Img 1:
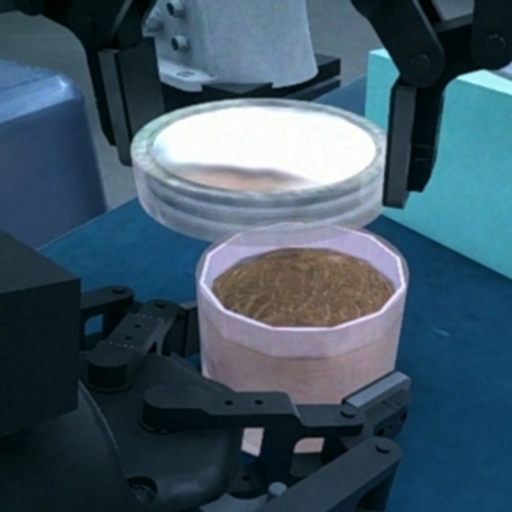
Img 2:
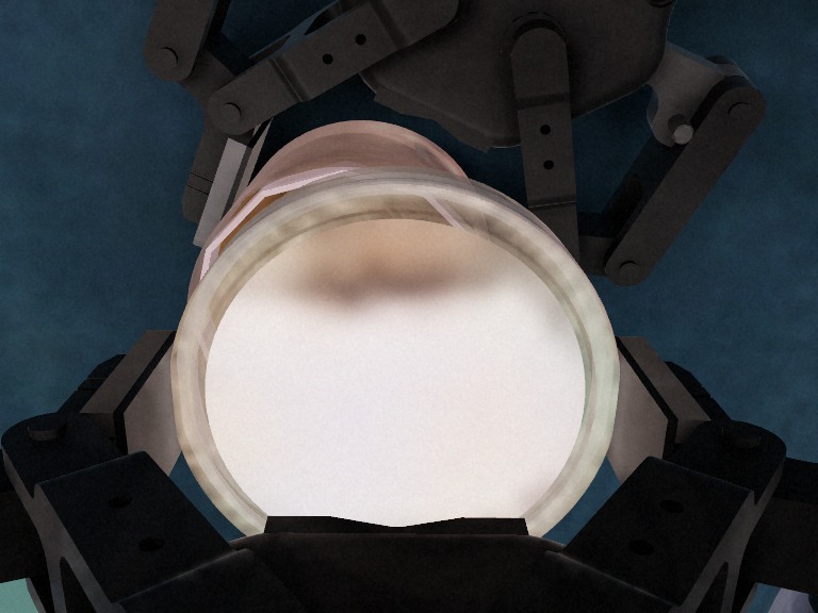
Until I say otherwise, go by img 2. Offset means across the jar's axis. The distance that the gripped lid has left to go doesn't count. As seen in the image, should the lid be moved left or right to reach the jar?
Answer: Left
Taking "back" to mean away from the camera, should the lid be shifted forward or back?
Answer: back
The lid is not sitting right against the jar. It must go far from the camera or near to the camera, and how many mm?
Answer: Far from the camera, by 4.9 mm.
